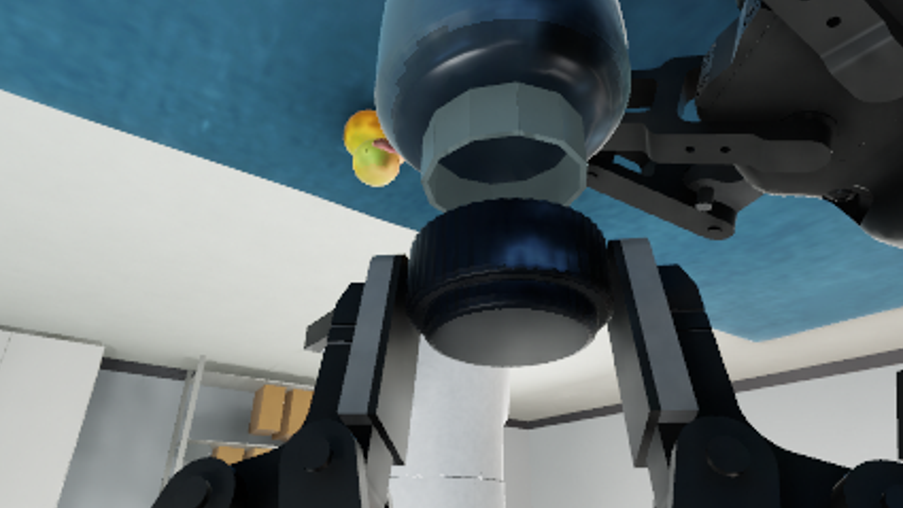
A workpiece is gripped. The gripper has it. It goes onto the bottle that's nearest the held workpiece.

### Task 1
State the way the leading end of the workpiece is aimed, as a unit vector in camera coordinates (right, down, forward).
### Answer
[0.04, -0.87, 0.50]

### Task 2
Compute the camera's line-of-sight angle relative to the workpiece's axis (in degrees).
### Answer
59 deg

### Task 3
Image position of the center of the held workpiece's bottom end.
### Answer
(505, 254)

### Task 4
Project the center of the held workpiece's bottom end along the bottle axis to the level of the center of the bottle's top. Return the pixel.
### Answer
(503, 202)

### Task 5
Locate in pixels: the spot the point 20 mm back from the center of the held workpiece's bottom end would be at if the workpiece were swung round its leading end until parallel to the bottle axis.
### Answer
(509, 343)

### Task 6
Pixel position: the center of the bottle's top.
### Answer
(502, 186)

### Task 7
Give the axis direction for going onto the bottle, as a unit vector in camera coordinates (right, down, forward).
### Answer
[0.03, -0.90, 0.44]

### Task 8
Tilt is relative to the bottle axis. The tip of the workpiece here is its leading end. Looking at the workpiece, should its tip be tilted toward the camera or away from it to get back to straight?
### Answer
toward

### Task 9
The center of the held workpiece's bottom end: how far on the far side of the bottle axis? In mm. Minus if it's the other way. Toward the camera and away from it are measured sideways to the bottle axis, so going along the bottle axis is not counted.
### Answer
6.4

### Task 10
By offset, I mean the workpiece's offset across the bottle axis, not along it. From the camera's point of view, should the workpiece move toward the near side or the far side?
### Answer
Toward the near side.

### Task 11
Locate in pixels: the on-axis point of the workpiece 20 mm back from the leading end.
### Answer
(508, 341)

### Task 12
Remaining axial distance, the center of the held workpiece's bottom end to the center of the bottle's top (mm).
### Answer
13.4 mm

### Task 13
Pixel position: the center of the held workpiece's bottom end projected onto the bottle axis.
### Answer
(505, 240)
